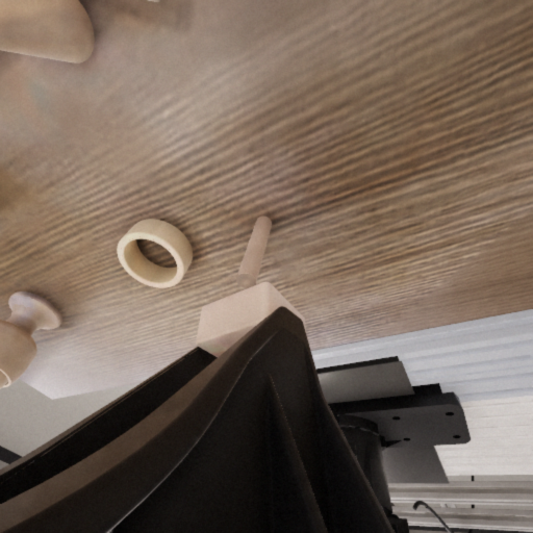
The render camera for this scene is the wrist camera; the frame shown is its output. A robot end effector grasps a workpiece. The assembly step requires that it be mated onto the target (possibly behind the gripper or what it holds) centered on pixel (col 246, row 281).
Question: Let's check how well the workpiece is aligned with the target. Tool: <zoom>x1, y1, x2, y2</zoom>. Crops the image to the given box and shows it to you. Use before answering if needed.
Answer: <zoom>130, 230, 300, 400</zoom>
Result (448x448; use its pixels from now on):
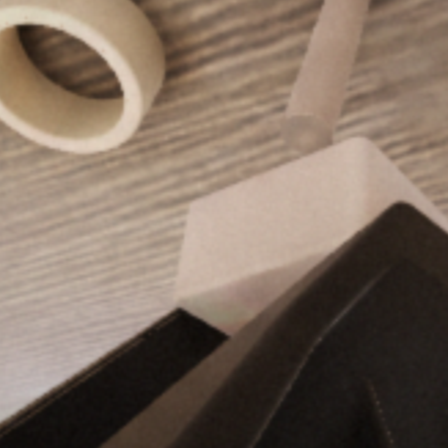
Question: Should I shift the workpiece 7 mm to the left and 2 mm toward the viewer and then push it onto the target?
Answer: No. Tilt the workpiece's tail end 10° to the left and 8° toward the viewer, pivoting on its leading end. Then make that move, and guide it straight on.
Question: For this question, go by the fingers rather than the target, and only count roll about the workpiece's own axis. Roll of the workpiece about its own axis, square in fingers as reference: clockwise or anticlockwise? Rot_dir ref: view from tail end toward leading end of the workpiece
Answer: Clockwise
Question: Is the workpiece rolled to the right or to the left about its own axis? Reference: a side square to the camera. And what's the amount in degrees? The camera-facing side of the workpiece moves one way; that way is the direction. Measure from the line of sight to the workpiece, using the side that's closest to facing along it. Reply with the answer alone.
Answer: 35° left
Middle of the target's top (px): (306, 135)
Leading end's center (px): (328, 219)
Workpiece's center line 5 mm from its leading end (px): (327, 248)
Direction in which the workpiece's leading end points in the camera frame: [0.01, -0.74, 0.67]
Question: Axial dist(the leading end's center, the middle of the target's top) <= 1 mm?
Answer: No
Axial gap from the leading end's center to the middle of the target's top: 14 mm
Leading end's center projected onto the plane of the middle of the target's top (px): (344, 153)
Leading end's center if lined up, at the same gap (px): (286, 199)
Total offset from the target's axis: 7 mm
